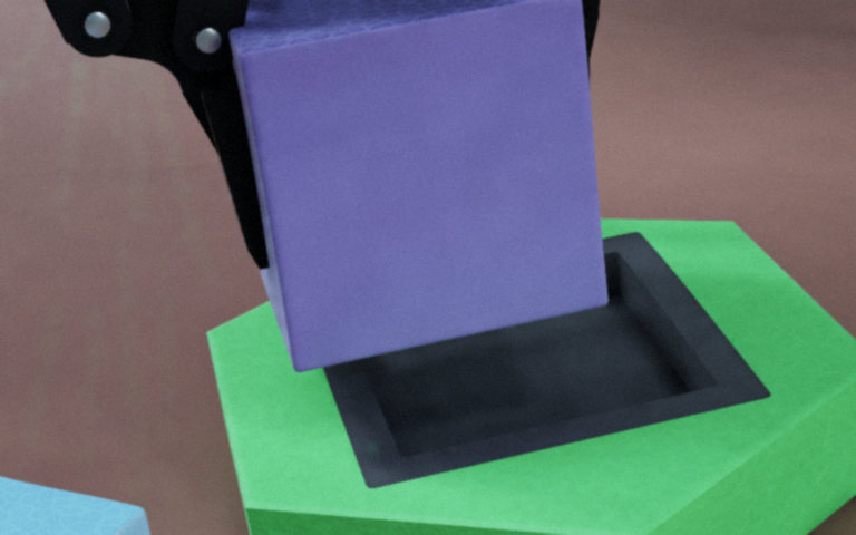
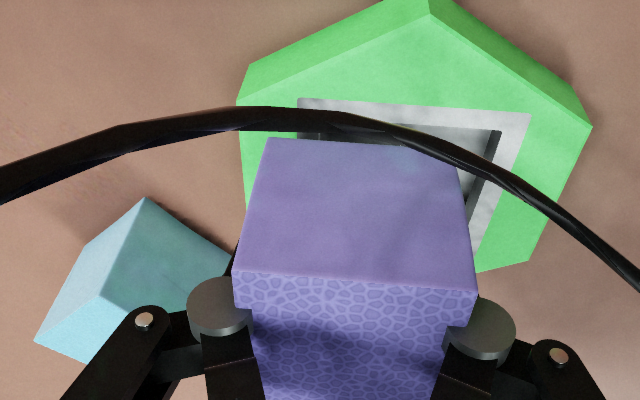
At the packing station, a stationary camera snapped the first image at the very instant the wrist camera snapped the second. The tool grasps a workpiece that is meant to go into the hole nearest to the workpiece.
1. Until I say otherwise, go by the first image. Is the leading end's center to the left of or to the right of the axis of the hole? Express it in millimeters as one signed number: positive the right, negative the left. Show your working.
Leading end at (423, 282), hole at (519, 344)
Gap along the axis ≈ 16.9 mm
Pushed straight in, it lands at (432, 355)
Its miss has a component of 87.6 px to the left
Scale that way ≈ 4.88 px/mm
Offset = 87.6 / 4.88 = 18.0 mm
Answer: -18.0

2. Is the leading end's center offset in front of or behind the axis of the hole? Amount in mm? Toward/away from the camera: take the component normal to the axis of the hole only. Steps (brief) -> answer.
The first image: leading end at (423, 282), hole at (519, 344)
The second image: leading end at (352, 211), hole at (398, 190)
Let g be the gap along the axis, d the offset away from the first image's camera, and s the offset to the right in the first image
s ≈ -17.9 mm
In the first image it looks 14.3 mm out along the axis: 0.87 g + 0.49 d + 0.02 s = 14.3
In the second image it looks 6.9 mm out along the axis: 0.67 g - 0.69 d + 0.26 s = 6.9
Solving: g = 17.0 mm, d = -0.2 mm
Answer: 0.2 mm in front

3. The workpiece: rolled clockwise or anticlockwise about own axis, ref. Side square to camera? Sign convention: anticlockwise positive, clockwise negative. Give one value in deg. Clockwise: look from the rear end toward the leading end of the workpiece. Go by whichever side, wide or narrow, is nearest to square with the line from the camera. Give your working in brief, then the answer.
Across its leading end, its midline runs from (273, 313) to (568, 251)
Square to the camera, that would run from (271, 303) to (574, 260)
So it's rolled about 9° anticlockwise
Answer: +9

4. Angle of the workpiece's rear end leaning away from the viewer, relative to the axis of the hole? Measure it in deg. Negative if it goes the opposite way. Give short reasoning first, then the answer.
Leading end at (423, 282)
50 mm back along its center line: (387, 39)
If it were straight, that would be at (391, 44)
The difference has a component of 5.6 px away from the viewer
At about 1.66 px/mm, that's 5.6 / 1.66 = 3.4 mm
Its rear end leans asin(3.4 / 50) = 4° that way, so its leading end points toward the viewer
Answer: +4

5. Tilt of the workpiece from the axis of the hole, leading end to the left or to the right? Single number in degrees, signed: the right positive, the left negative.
+1

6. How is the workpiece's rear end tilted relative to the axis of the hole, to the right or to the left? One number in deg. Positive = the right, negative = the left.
-1
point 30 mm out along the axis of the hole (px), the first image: (505, 211)
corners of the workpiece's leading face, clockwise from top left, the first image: (255, 261), (528, 205), (617, 306), (294, 375)
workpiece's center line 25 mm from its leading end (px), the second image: (349, 261)
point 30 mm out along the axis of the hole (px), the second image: (400, 248)
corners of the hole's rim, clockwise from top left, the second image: (319, 117), (502, 130), (462, 250), (314, 238)
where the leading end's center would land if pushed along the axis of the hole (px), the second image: (353, 180)

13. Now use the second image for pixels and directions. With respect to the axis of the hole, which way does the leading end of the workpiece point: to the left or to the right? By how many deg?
0°
